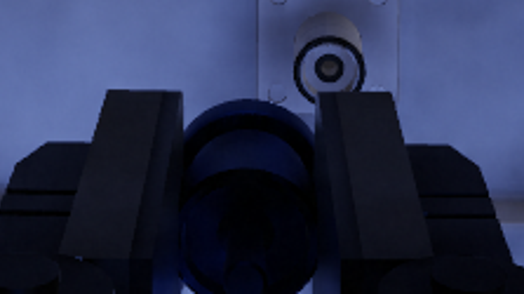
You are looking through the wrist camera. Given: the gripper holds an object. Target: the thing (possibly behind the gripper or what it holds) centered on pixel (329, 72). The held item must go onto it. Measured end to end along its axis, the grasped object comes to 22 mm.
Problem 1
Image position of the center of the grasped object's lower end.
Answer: [248, 168]

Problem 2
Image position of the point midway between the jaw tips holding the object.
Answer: [247, 224]

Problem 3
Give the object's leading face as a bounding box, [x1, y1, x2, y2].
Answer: [171, 96, 324, 238]

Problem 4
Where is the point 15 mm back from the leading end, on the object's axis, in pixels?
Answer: [245, 241]

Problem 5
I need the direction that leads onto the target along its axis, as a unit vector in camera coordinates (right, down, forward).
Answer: [0.02, -0.06, 1.00]

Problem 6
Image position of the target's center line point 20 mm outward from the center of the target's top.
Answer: [332, 116]

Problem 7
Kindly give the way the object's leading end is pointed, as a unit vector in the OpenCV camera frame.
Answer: [0.00, -0.21, 0.98]

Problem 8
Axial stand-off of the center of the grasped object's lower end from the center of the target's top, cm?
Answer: Unclear when looking along the axis: roughly 2 to 4.1 cm. A look from the side would help.

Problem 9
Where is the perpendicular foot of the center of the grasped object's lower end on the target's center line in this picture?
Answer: [334, 152]

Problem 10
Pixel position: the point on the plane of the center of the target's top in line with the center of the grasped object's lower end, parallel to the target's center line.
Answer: [257, 86]

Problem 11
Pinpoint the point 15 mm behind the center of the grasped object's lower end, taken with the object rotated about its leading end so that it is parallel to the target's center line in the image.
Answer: [242, 217]

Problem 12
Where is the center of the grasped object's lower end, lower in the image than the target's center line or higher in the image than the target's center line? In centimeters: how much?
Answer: 0.2 cm lower

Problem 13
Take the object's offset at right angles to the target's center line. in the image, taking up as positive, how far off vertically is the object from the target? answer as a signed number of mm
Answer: -2 mm

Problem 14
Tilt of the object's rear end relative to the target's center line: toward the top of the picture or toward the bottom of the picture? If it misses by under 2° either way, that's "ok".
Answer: down

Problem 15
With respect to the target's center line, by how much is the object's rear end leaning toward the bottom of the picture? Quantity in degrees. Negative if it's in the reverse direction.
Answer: 8

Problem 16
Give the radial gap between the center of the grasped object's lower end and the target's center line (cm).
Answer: 0.8
